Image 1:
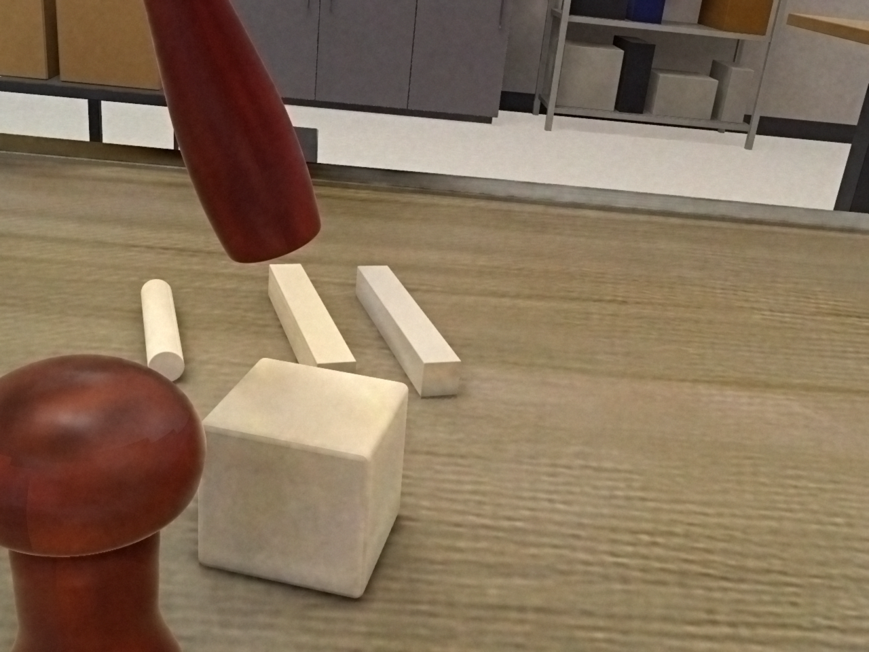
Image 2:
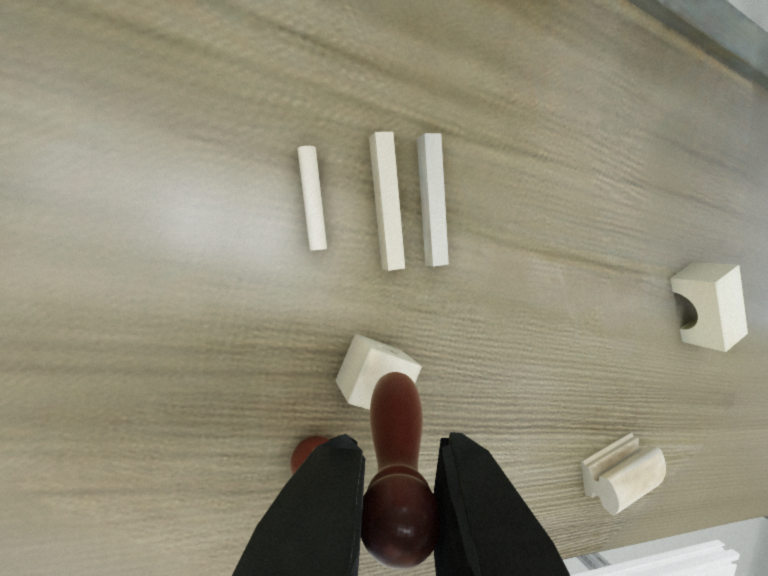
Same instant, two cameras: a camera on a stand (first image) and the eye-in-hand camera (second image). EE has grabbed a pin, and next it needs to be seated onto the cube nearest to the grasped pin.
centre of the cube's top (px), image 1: (310, 400)
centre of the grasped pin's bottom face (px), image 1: (275, 242)
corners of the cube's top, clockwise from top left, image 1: (260, 353), (410, 381), (369, 456), (196, 421)
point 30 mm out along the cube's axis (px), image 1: (319, 238)
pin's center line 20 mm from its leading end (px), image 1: (234, 132)
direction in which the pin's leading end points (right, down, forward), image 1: [0.26, 0.85, 0.46]
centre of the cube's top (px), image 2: (386, 384)
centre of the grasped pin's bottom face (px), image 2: (395, 391)
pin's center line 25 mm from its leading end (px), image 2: (396, 424)
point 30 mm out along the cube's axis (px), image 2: (413, 413)
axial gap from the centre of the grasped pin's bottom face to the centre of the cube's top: 26.2 mm
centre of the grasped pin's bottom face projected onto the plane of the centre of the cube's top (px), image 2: (374, 368)
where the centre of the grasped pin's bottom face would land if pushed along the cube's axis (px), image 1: (270, 377)
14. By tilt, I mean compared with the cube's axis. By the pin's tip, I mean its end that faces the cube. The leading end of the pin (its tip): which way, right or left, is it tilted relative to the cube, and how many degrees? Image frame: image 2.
Right, 21.4°
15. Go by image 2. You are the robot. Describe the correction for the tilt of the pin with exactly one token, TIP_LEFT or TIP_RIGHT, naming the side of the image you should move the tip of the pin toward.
TIP_LEFT
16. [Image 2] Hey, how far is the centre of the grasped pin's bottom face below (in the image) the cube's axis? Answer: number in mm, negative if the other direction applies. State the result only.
-9.0
